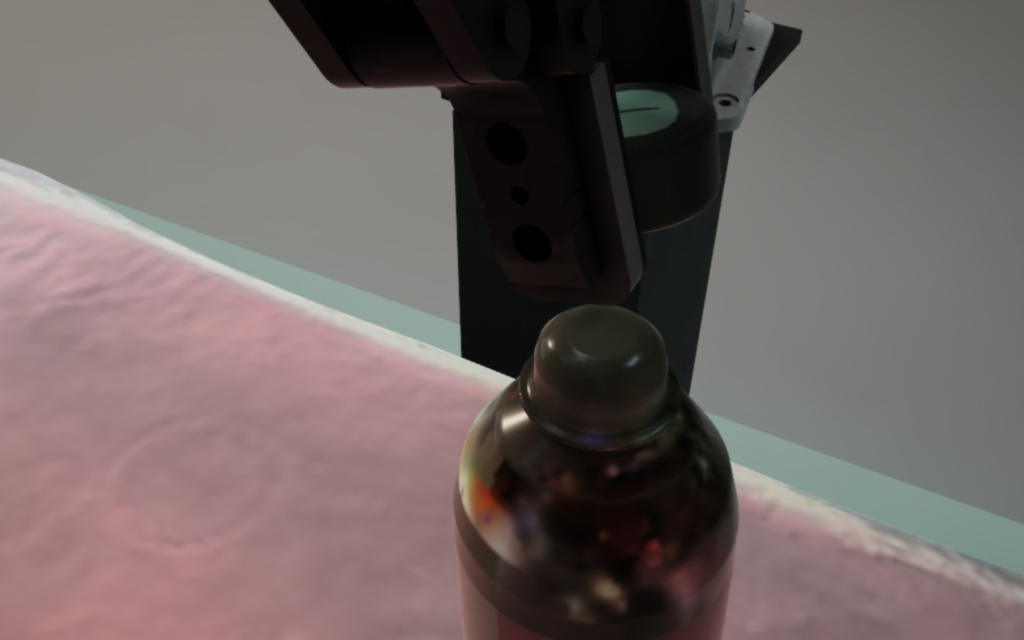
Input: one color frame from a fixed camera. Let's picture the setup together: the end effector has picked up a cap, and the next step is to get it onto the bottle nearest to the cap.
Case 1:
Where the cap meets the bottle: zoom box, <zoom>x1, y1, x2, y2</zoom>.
<zoom>380, 50, 880, 550</zoom>
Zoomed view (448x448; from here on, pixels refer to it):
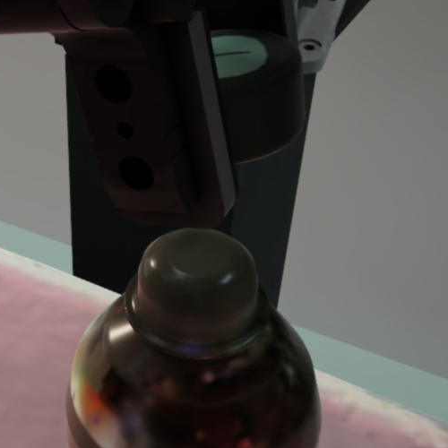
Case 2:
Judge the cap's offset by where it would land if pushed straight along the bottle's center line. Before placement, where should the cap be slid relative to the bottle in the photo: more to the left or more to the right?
It should be slid more to the left.
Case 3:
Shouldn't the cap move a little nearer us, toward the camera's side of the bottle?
No
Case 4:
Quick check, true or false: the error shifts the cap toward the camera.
True
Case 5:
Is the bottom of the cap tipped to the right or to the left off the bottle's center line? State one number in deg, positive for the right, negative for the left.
8
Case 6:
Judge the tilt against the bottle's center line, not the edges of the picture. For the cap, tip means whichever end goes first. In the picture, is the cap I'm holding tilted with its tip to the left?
No
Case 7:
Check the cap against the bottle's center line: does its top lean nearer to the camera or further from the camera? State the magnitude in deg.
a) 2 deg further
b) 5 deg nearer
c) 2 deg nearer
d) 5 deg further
d
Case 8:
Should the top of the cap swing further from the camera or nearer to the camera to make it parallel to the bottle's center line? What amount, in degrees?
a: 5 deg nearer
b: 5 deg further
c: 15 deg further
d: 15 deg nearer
a
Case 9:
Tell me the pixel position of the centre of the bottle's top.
[199, 254]
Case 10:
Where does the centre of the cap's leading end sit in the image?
[225, 131]
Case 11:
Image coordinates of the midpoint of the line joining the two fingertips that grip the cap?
[212, 134]
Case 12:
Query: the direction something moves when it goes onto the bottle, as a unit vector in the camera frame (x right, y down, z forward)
[-0.01, 0.76, 0.65]
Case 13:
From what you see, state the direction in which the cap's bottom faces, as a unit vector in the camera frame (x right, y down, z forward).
[0.13, 0.82, 0.56]
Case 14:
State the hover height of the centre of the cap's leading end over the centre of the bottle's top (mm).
32.8 mm
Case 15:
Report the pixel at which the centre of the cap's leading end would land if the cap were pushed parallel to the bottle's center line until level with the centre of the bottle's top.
[212, 262]
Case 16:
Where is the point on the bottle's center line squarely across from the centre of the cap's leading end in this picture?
[210, 124]
